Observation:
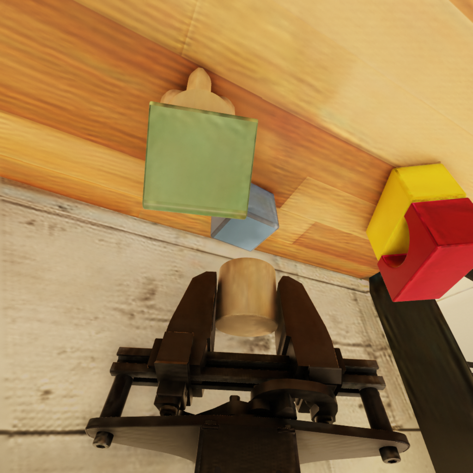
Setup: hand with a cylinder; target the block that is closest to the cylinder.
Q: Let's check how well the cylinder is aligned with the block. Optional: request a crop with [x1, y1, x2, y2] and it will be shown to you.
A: [140, 200, 320, 380]
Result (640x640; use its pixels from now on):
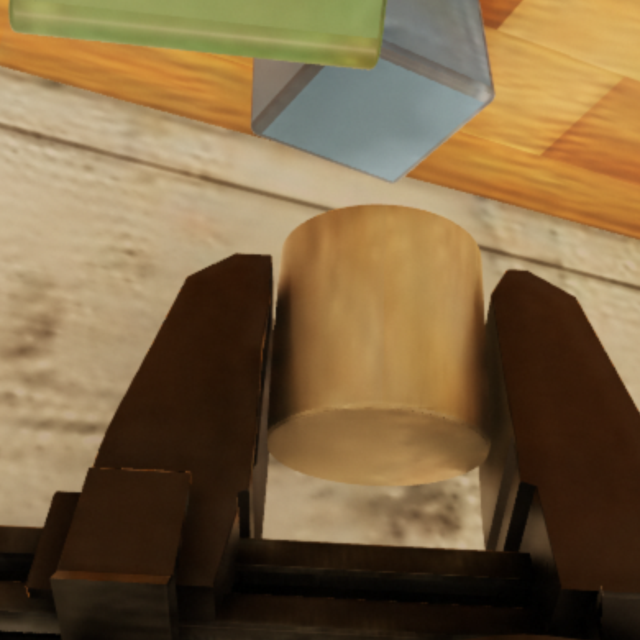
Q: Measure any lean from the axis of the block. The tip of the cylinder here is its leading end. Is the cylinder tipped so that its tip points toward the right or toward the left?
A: Its tip points toward the right.
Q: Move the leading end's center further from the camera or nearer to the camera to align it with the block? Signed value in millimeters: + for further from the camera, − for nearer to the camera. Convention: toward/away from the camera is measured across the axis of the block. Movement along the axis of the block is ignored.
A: -0.6
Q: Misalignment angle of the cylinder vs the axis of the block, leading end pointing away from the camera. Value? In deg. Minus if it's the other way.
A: 0
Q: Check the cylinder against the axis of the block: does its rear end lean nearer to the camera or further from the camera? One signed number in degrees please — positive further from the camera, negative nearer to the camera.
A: 0
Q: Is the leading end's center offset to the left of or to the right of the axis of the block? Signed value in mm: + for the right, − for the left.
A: 0.1
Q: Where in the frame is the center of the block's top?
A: x=371, y=118
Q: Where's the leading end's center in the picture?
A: x=380, y=256
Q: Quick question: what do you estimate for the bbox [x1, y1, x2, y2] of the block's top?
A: [248, 31, 499, 188]
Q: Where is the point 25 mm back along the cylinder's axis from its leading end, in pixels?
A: x=377, y=422
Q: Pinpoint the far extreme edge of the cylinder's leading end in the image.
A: x=383, y=303
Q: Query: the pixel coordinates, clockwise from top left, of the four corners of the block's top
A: x=340, y=31, x=499, y=98, x=396, y=188, x=248, y=136
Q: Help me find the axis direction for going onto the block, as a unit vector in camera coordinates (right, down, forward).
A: [-0.03, -0.78, 0.62]
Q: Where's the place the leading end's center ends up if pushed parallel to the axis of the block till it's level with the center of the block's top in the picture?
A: x=372, y=120
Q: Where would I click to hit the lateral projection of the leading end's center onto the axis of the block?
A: x=380, y=254
